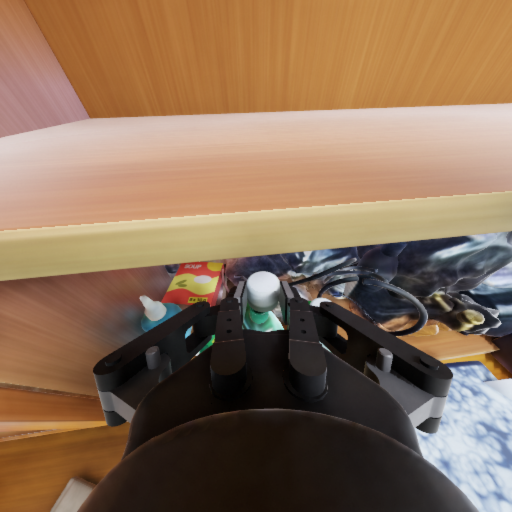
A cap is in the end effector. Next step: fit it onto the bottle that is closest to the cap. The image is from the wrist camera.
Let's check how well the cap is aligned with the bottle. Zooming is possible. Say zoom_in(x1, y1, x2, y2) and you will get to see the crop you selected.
zoom_in(230, 250, 330, 350)
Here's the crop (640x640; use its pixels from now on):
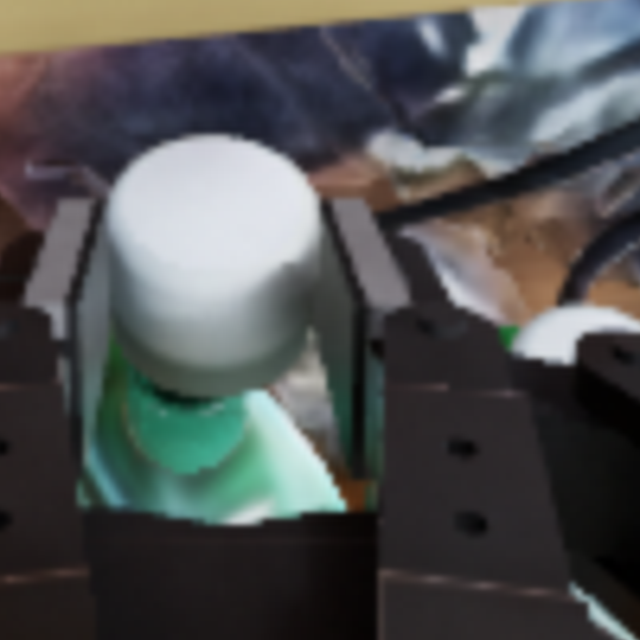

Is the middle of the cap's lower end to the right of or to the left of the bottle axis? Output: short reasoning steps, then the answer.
Lower end at (211, 310), bottle at (186, 359)
Gap along the axis ≈ 29.2 mm
Pushed straight on, it lands at (209, 397)
Its miss has a component of 23.0 px right
Scale that way ≈ 5.69 px/mm
Offset = 23.0 / 5.69 = 4.0 mm
Final answer: Right

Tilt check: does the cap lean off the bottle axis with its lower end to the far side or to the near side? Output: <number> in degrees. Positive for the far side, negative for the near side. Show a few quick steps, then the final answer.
If it were straight, the cap would be seen about 30° from end-on
It's seen about 38° from end-on
Its back end leans 38 - 30 = 8° to the far side, so its lower end points to the near side
Final answer: -8

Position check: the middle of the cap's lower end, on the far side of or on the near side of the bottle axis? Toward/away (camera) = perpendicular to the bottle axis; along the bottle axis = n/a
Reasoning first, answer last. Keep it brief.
Lower end at (211, 310), bottle at (186, 359)
Gap along the axis ≈ 29.2 mm
Pushed straight on, it lands at (209, 397)
Its miss has a component of 38.2 px to the near side
Scale that way ≈ 5.33 px/mm
Offset = 38.2 / 5.33 = 7.2 mm
Final answer: Near side

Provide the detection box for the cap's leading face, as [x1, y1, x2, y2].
[110, 234, 311, 398]

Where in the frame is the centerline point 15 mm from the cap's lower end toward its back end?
(211, 244)

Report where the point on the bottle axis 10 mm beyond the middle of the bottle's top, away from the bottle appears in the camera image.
(186, 330)

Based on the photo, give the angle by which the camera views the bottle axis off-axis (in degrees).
28

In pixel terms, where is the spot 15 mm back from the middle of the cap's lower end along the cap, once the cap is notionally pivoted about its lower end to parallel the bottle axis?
(212, 256)

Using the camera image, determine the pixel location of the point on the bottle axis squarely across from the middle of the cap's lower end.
(185, 269)
